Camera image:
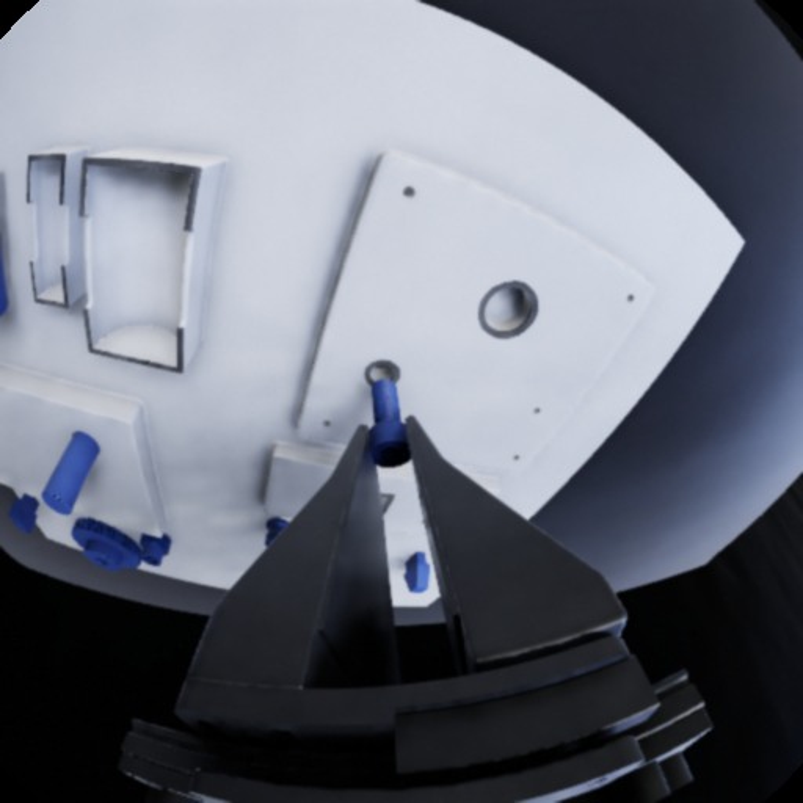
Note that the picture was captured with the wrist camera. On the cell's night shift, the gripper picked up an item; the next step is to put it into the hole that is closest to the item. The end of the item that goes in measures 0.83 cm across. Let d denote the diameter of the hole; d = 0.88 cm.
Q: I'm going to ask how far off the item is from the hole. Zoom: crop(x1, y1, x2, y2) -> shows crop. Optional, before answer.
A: crop(300, 310, 460, 470)
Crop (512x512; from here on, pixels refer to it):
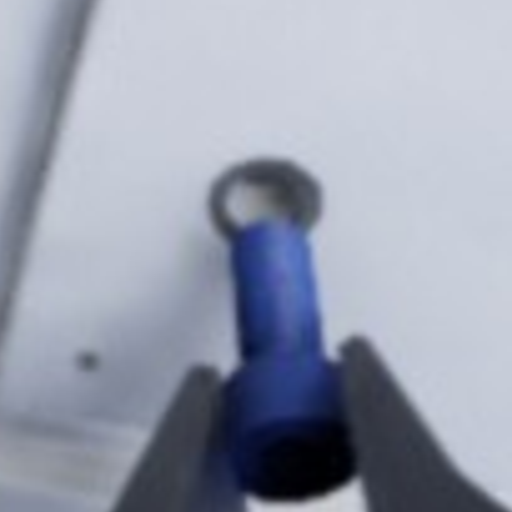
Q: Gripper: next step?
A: Swing the item's back end 4° toward the camera, pivoting on its leading end. Then push it straight in.
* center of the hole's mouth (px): (265, 205)
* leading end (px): (270, 248)
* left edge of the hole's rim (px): (225, 209)
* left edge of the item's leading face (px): (230, 252)
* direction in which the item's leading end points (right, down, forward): [-0.11, -0.70, 0.71]
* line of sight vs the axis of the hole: 37°
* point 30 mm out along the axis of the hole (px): (286, 402)
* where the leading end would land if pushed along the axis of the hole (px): (265, 202)
